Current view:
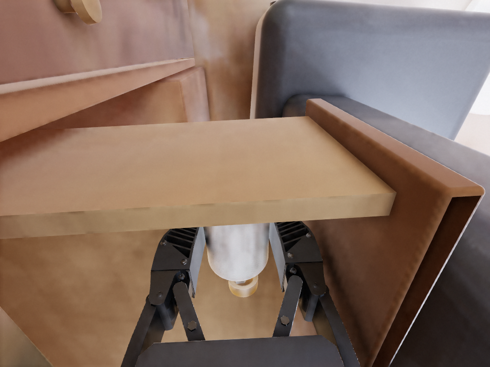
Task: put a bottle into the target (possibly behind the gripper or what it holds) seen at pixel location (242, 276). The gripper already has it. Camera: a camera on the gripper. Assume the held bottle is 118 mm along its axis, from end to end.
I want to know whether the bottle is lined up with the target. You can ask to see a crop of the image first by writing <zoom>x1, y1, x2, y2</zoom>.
<zoom>180, 210, 280, 310</zoom>
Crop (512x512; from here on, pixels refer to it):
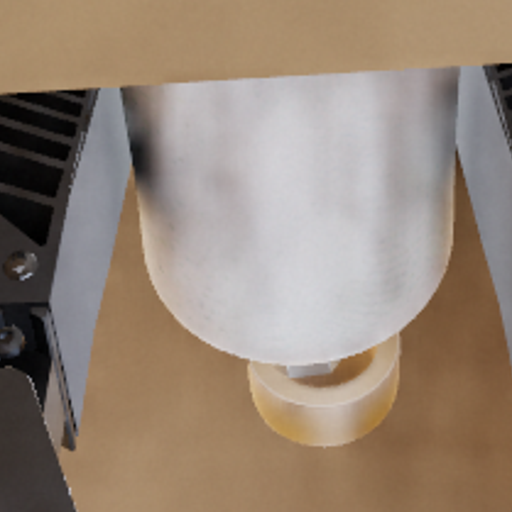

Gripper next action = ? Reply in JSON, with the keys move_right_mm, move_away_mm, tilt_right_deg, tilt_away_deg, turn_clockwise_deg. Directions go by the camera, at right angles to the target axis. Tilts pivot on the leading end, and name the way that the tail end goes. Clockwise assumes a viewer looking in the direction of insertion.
{"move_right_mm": 3.2, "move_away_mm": -0.2, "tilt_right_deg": 0, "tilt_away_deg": 0, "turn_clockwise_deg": 0}
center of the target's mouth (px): (322, 339)
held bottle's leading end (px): (304, 334)
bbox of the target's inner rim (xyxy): [267, 294, 378, 387]
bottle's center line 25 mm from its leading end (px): (298, 232)
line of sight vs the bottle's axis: 39°
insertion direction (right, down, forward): [0.03, 0.87, 0.49]
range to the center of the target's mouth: 22.6 cm
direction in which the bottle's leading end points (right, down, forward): [0.02, 0.87, 0.50]
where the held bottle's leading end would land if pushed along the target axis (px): (304, 339)
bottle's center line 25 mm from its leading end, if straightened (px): (298, 231)
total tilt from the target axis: 0°
